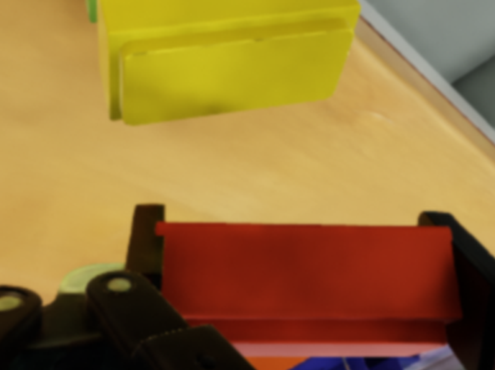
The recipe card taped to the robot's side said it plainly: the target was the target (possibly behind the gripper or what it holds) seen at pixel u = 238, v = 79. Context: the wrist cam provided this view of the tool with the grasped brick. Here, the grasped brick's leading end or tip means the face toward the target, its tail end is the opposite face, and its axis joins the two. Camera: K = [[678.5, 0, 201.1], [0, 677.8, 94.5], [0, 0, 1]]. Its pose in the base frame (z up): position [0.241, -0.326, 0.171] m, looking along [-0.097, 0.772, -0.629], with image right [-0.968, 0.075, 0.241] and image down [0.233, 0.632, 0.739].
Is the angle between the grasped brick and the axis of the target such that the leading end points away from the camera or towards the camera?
Towards

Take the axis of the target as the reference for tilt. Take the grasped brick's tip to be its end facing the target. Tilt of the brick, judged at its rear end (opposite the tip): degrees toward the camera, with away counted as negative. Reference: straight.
-10°

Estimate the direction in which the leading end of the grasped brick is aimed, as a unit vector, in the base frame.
[-0.25, -0.22, -0.94]

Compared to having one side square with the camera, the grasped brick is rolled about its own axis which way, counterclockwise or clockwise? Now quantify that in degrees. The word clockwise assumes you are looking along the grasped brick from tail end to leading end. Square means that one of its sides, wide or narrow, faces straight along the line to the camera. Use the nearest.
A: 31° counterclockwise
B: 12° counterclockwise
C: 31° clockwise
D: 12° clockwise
D

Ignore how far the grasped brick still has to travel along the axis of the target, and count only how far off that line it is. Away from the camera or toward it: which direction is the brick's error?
Away from the camera.

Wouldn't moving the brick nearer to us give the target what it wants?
Yes

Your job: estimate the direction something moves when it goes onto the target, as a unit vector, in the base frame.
[0.00, 0.00, -1.00]

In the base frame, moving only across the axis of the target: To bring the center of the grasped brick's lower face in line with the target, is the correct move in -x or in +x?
+x

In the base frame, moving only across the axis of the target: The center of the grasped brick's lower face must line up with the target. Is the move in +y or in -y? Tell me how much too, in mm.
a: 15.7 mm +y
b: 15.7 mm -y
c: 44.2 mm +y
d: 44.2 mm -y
b

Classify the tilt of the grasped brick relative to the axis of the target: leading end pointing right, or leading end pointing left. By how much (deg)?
Right, 17°

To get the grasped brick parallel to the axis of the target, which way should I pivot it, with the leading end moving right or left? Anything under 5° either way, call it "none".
Left
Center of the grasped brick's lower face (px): [291, 242]
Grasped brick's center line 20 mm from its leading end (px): [297, 332]
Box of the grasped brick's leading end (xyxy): [153, 221, 451, 259]
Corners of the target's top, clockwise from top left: [121, 55], [358, 28], [333, 99], [122, 128]
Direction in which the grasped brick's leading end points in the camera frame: [0.00, -0.89, 0.45]
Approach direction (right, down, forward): [-0.24, -0.74, 0.63]
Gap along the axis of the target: 38.9 mm
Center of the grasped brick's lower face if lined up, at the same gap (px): [287, 210]
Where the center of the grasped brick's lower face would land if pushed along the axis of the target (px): [244, 116]
